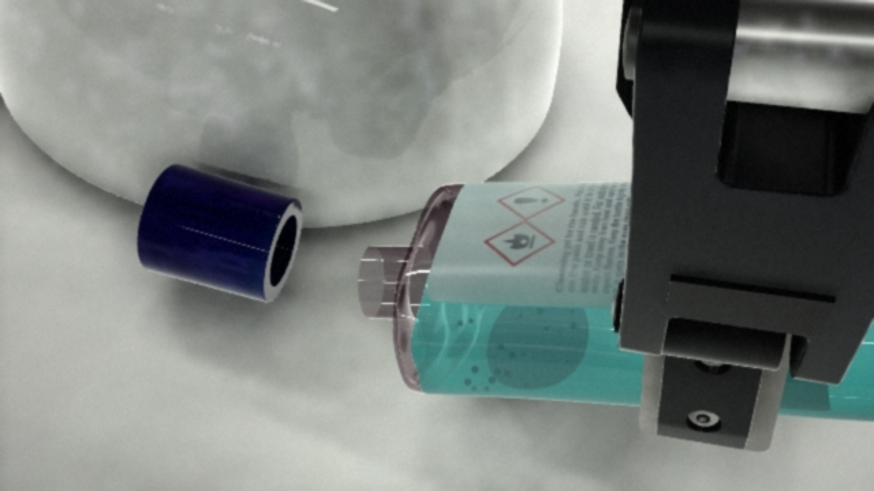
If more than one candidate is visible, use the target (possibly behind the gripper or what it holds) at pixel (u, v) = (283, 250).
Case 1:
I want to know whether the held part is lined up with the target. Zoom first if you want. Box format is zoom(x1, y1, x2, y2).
zoom(170, 21, 640, 491)
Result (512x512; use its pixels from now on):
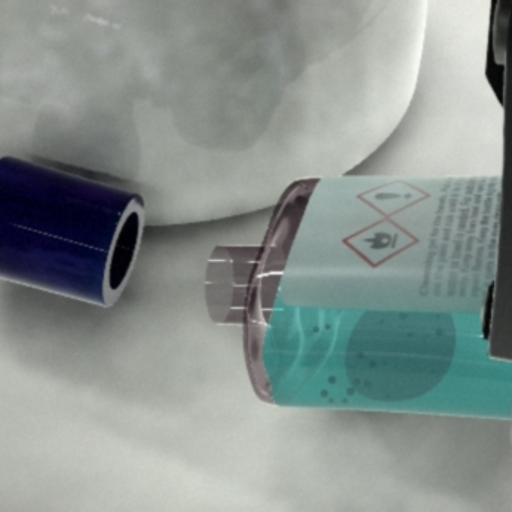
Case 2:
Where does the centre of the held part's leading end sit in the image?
(219, 284)
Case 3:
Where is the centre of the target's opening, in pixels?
(123, 250)
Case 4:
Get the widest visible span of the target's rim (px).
80 px
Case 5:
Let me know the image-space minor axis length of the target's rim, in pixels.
20 px
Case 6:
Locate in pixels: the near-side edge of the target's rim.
(113, 247)
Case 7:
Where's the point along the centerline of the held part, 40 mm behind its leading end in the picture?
(430, 291)
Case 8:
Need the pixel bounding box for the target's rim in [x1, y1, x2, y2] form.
[109, 211, 137, 288]
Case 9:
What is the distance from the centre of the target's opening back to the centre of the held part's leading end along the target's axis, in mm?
19 mm
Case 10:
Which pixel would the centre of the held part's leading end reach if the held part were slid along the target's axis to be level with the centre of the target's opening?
(123, 259)
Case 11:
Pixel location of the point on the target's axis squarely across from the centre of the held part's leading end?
(220, 275)
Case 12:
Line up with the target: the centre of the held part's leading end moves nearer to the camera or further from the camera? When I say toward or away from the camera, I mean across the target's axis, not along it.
nearer
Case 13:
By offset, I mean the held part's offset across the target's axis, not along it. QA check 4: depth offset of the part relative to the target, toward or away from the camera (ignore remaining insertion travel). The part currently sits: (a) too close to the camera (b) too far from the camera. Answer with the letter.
b
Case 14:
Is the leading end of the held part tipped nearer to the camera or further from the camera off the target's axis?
further
